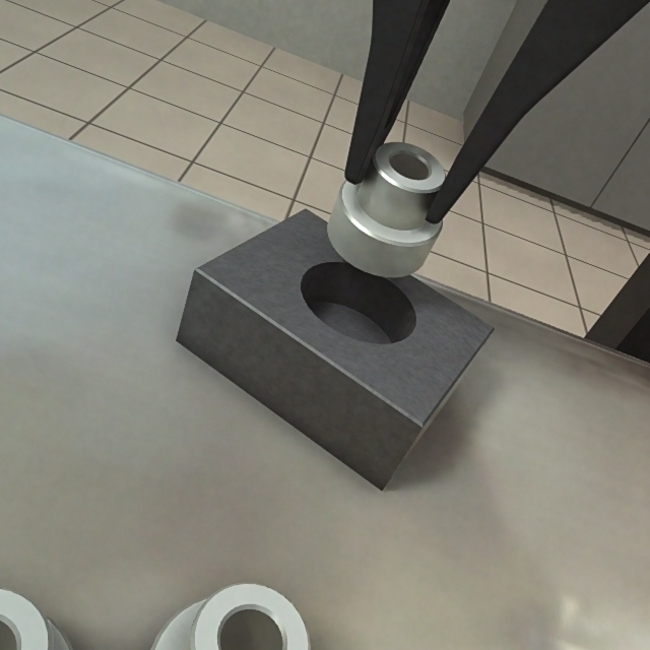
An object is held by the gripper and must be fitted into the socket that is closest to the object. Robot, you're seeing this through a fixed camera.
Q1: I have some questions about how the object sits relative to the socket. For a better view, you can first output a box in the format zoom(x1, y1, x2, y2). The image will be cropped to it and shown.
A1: zoom(200, 30, 540, 370)
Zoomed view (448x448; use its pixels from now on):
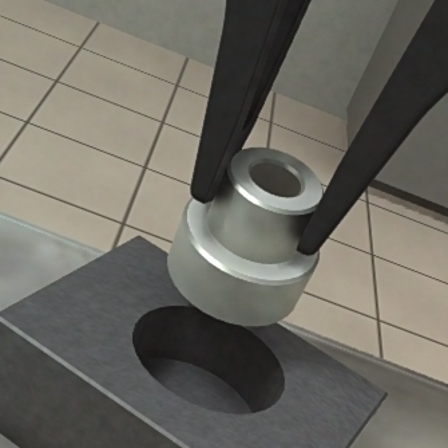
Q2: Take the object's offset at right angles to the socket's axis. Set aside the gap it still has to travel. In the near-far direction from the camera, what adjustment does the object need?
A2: Move it nearer the camera.
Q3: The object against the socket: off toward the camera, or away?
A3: away
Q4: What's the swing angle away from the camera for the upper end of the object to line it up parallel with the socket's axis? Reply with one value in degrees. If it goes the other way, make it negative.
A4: 10
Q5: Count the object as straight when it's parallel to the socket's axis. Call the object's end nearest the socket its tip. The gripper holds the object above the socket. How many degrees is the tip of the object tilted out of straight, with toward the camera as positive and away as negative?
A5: -10°
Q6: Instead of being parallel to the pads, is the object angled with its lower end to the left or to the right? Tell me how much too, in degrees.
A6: 0°
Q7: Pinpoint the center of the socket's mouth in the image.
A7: [209, 356]
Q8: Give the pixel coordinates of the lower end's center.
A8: [233, 275]
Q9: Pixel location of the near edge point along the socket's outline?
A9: [189, 402]
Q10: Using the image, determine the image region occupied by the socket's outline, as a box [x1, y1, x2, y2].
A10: [132, 305, 284, 414]
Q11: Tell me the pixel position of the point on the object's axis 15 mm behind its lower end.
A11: [257, 221]
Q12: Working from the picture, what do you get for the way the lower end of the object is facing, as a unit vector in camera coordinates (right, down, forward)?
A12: [-0.26, 0.62, 0.74]
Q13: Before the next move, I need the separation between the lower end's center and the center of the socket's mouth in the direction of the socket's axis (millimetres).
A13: 13
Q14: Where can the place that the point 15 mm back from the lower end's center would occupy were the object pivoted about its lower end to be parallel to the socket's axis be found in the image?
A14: [260, 215]
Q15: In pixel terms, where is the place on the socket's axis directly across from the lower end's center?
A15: [231, 309]
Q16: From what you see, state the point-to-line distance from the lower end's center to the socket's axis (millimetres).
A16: 13
